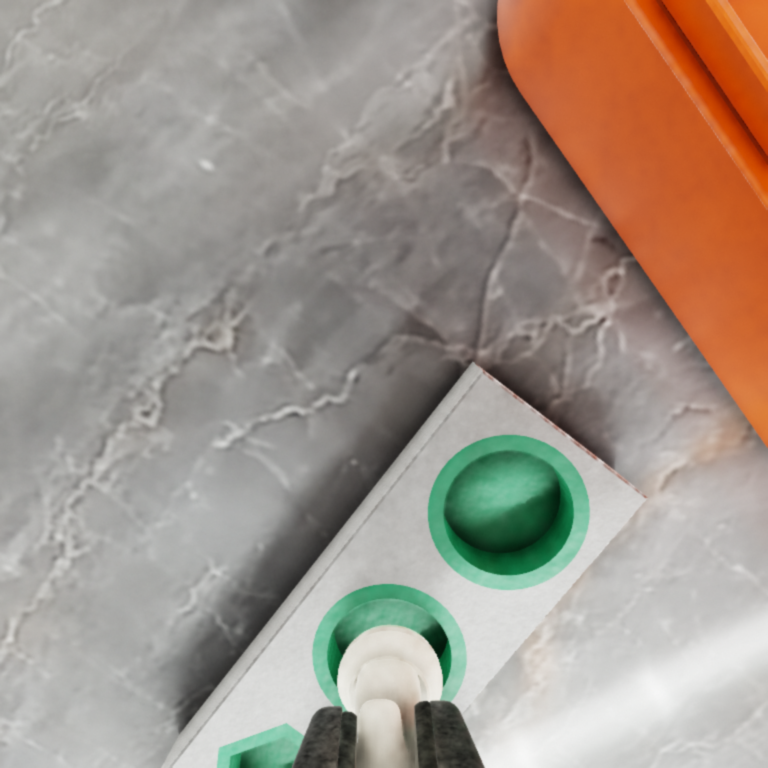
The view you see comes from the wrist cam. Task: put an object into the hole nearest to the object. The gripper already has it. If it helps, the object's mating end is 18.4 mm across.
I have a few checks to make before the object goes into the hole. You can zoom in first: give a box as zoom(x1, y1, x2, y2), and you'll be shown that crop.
zoom(260, 498, 530, 768)
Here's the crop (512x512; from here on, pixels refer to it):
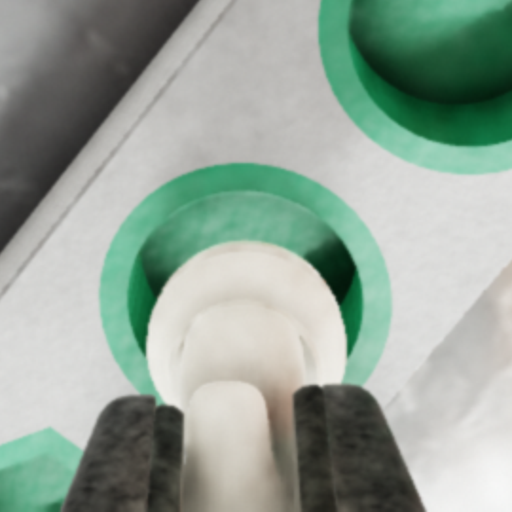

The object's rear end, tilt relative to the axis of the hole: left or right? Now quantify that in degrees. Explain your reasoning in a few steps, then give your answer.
Leading end at (247, 320)
20 mm back along its center line: (239, 474)
If it were straight, that would be at (238, 464)
The difference has a component of 1.3 px right
At about 12.67 px/mm, that's 1.3 / 12.67 = 0.1 mm
Its rear end leans asin(0.1 / 20) = 0° that way
=> 0°

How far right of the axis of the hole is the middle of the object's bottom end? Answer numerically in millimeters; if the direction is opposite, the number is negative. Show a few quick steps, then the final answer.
Leading end at (247, 320), hole at (244, 302)
Gap along the axis ≈ 5.6 mm
Pushed straight in, it lands at (249, 288)
Its miss has a component of 4.2 px right
Scale that way ≈ 9.98 px/mm
Offset = 4.2 / 9.98 = 0.4 mm
=> 0.4

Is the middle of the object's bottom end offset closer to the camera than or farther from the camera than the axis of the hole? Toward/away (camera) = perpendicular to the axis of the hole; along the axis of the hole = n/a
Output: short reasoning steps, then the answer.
Leading end at (247, 320), hole at (244, 302)
Gap along the axis ≈ 5.6 mm
Pushed straight in, it lands at (249, 288)
Its miss has a component of 14.2 px closer to the camera
Scale that way ≈ 9.36 px/mm
Offset = 14.2 / 9.36 = 1.5 mm
=> Closer

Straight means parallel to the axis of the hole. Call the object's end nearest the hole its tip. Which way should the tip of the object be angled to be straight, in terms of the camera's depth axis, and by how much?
Away from the camera, 2°

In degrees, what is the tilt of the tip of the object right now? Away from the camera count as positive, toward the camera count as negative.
-2°

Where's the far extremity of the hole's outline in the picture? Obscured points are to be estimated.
(237, 411)

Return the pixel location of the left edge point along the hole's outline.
(127, 292)

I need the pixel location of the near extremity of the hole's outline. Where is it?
(252, 190)

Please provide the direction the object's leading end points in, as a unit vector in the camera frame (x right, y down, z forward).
[0.04, -0.16, 0.99]

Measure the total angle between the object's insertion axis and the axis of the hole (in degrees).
2
